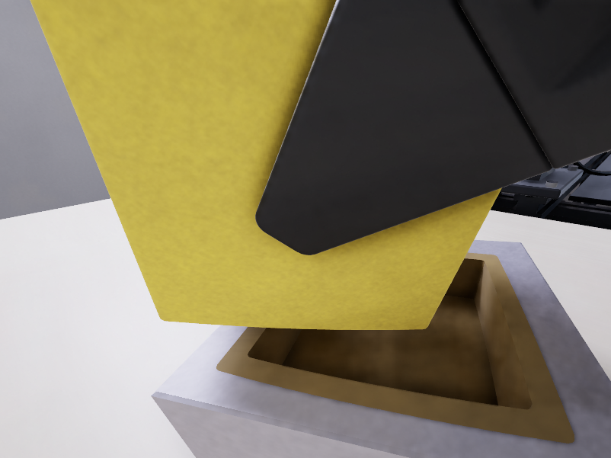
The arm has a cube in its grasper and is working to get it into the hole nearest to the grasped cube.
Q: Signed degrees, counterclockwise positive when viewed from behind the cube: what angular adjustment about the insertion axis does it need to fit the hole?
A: -21
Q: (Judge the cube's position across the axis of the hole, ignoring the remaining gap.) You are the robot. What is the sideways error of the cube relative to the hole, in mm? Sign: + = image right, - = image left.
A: -25 mm
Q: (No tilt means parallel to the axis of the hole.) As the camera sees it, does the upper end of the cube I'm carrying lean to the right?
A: Yes
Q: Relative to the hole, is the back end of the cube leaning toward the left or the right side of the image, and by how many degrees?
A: Toward the right side, 11 degrees
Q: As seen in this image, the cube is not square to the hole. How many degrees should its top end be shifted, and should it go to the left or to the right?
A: 11 degrees, to the left
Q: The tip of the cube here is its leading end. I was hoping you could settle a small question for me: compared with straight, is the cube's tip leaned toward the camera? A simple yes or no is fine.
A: No
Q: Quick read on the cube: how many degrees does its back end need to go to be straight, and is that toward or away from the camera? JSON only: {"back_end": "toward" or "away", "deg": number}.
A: {"back_end": "away", "deg": 8}
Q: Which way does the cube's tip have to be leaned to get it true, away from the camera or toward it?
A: Toward
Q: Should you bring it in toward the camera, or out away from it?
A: In toward the camera
